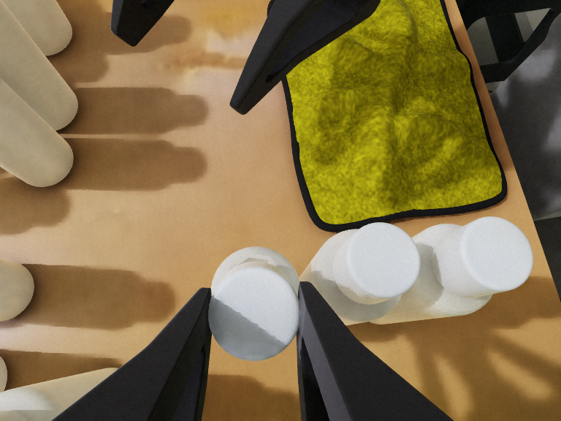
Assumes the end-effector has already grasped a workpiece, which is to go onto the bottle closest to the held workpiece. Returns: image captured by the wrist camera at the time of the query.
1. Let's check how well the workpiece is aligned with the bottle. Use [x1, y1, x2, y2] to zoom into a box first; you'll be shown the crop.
[170, 210, 360, 400]
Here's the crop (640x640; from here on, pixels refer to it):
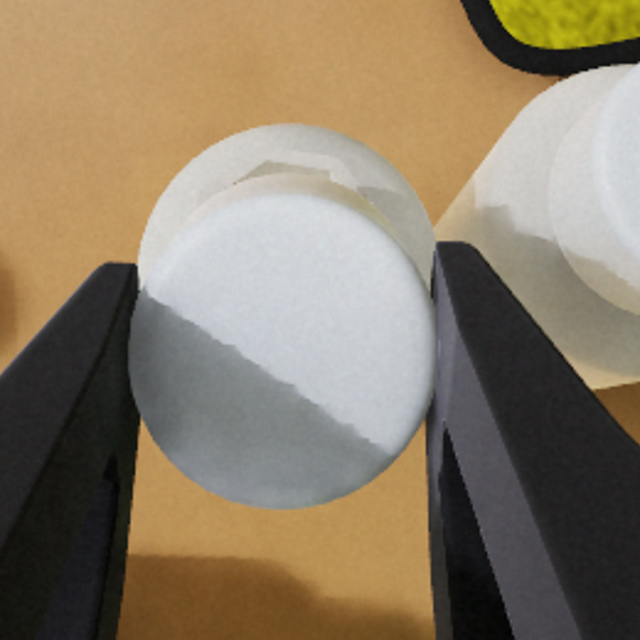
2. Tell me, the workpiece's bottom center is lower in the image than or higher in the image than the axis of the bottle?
lower
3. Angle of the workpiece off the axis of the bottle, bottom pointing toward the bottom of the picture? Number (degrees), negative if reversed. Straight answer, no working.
-13
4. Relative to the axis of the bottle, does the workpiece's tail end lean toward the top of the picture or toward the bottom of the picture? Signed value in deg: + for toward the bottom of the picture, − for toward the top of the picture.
13
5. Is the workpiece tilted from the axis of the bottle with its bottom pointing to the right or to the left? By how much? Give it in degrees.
0°
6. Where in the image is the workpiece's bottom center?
(287, 306)
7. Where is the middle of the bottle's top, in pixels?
(286, 244)
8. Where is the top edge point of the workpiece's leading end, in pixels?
(289, 172)
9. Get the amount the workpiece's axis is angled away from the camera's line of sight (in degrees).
9
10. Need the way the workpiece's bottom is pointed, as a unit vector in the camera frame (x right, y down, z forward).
[-0.05, 0.06, 1.00]
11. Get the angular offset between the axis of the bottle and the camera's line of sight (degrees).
6
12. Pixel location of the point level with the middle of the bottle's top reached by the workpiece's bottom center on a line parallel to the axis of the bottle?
(287, 308)
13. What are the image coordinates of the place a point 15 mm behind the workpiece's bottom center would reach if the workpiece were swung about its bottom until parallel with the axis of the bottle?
(285, 295)
